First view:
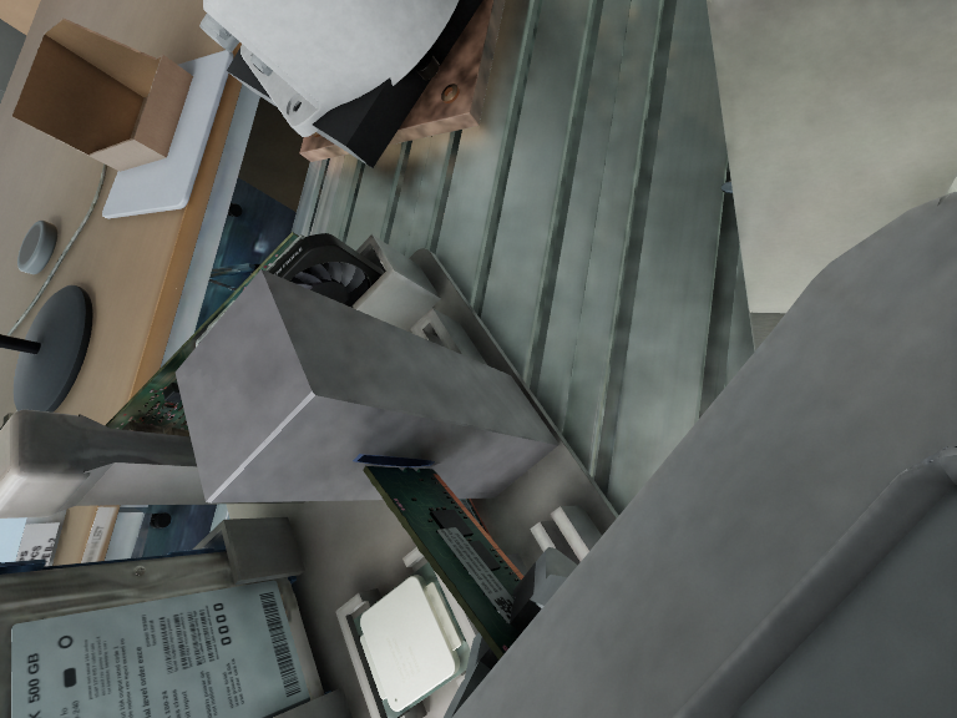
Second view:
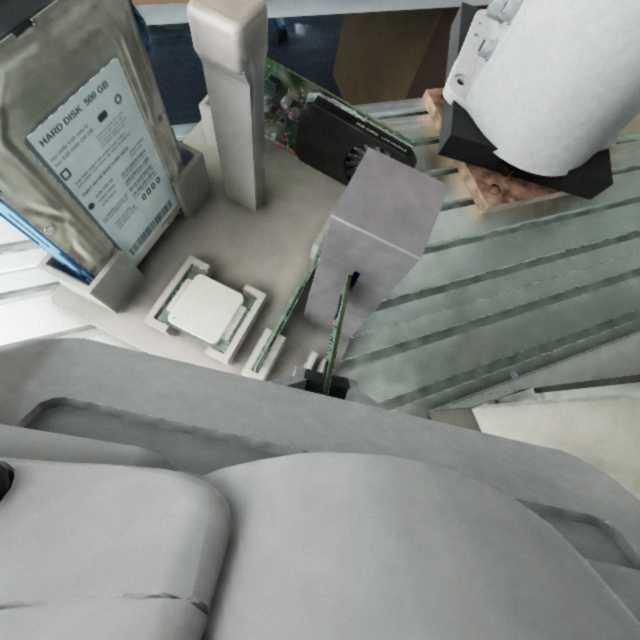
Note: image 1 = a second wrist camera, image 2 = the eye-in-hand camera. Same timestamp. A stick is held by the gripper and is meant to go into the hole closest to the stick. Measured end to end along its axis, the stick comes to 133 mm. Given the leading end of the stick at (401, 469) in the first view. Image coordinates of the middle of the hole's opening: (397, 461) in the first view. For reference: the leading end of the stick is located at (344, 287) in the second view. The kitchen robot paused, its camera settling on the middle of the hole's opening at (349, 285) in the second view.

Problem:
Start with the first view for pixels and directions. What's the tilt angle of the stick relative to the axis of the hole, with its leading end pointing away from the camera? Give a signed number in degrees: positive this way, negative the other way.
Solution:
8
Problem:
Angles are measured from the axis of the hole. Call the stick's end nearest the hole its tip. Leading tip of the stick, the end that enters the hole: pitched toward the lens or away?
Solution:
Away
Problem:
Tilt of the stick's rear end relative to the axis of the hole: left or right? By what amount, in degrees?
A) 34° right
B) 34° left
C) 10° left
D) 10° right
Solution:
D
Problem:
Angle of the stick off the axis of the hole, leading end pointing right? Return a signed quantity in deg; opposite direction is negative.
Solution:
-10
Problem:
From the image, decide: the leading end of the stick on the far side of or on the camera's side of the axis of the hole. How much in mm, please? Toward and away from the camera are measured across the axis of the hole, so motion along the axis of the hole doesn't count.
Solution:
Far side, 4 mm
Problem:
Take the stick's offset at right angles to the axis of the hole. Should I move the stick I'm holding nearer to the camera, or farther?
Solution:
I should move it nearer.
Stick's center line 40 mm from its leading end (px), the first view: (483, 574)
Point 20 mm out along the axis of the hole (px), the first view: (426, 521)
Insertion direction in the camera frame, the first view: [-0.48, -0.72, 0.50]
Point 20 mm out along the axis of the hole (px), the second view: (335, 316)
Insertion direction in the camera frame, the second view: [0.42, -0.84, 0.34]
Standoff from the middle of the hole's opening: 1 mm
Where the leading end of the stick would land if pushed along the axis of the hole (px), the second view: (345, 285)
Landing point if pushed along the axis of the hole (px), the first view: (399, 466)
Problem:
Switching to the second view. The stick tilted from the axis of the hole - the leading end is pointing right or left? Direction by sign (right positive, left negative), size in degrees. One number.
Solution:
-13
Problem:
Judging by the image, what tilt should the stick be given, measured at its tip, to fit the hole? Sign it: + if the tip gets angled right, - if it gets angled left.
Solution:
13°
